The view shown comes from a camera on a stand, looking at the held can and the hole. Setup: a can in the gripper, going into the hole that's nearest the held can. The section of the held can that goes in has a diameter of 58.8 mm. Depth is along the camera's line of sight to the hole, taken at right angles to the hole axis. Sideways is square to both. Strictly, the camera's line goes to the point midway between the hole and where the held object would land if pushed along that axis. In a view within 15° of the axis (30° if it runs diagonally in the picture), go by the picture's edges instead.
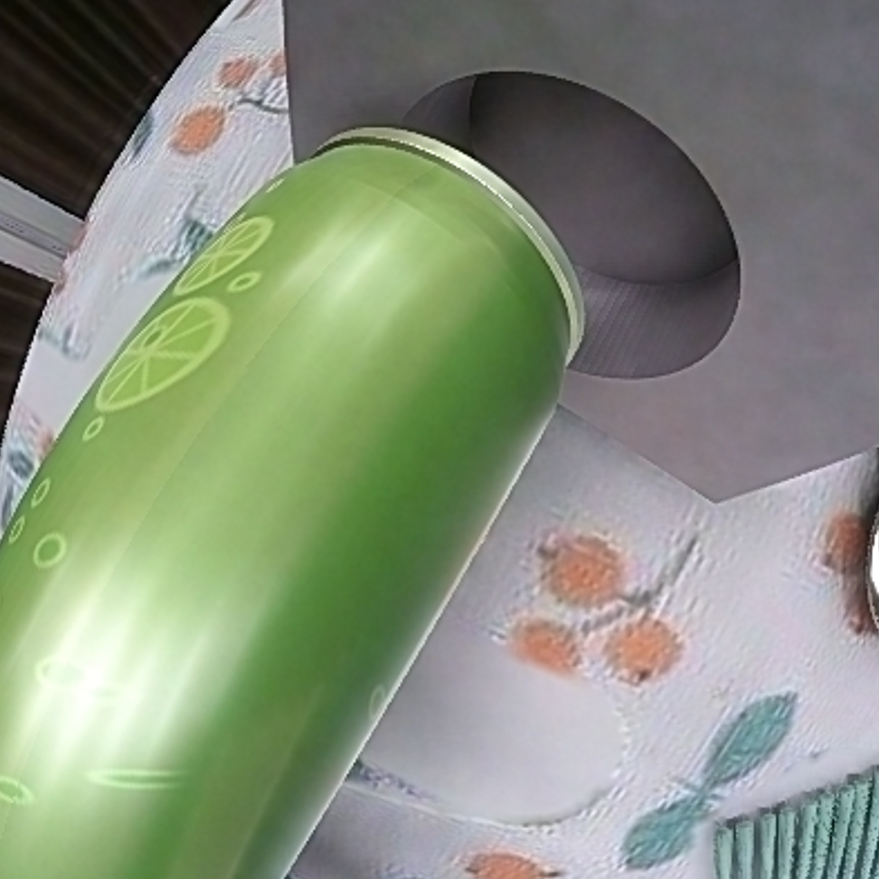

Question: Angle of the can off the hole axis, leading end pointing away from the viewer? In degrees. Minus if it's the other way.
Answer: -1.2
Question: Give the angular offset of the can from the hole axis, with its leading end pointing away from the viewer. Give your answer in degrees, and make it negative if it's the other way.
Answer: -1.2
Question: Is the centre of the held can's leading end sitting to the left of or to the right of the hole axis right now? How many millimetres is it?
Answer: left, 12.9 mm
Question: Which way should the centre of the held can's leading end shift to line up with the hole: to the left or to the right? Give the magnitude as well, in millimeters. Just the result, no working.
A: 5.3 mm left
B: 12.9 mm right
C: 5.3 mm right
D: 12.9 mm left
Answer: B
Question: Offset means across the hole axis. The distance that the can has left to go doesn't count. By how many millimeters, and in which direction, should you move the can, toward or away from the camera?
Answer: 13.7 mm toward the camera
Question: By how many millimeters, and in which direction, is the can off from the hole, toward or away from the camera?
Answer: 13.7 mm away from the camera
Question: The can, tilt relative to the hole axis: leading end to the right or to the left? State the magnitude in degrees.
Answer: right, 0.2 deg
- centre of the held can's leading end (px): [433, 267]
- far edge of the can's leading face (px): [399, 326]
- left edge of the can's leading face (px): [307, 178]
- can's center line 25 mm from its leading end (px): [343, 381]
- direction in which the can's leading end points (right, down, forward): [0.48, -0.80, 0.36]
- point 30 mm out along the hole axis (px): [443, 402]
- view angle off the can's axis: 59.0 deg
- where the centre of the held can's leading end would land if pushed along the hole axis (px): [452, 244]
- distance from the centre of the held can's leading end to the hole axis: 18.8 mm
